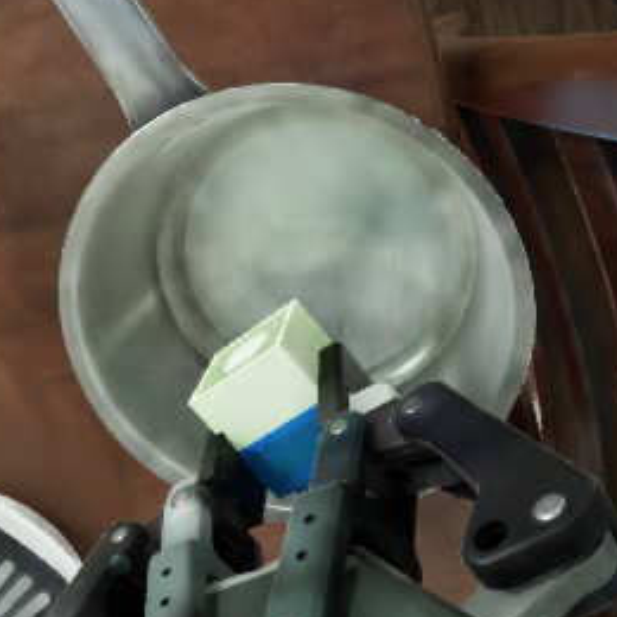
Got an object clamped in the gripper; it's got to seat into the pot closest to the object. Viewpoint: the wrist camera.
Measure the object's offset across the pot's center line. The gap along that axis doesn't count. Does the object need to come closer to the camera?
Yes.
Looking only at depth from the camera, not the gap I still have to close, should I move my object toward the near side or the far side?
Toward the near side.
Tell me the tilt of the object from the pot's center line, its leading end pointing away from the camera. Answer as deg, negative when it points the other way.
0
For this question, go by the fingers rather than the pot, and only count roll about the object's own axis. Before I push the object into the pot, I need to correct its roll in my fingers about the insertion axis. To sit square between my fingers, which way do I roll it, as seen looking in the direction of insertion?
Clockwise
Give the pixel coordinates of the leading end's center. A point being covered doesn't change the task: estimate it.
(295, 373)
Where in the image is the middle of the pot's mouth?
(285, 331)
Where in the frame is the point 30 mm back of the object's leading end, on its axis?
(280, 423)
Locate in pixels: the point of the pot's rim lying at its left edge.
(71, 250)
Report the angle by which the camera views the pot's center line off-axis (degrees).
25°
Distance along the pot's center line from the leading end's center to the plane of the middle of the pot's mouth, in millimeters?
9.7 mm
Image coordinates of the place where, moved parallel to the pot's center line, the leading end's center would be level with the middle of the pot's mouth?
(299, 359)
